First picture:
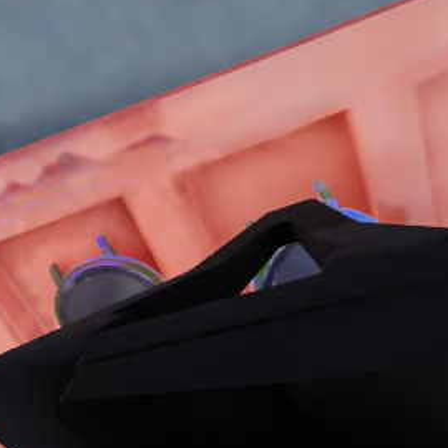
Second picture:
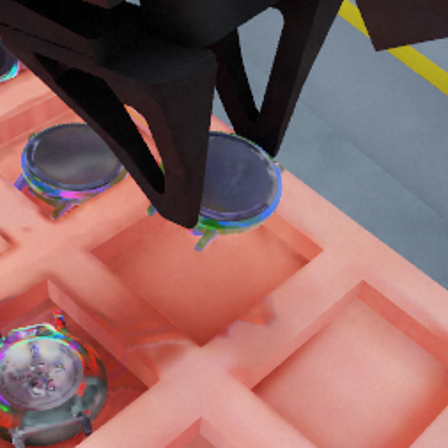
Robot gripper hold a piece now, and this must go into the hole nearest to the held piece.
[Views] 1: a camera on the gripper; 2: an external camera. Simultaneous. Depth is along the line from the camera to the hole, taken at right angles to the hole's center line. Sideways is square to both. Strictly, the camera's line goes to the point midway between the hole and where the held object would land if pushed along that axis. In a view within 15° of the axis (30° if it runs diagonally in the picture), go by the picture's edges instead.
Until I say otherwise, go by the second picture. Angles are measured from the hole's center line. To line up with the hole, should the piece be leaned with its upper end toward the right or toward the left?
Its upper end should be leaned toward the left.
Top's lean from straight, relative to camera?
5° toward the camera.
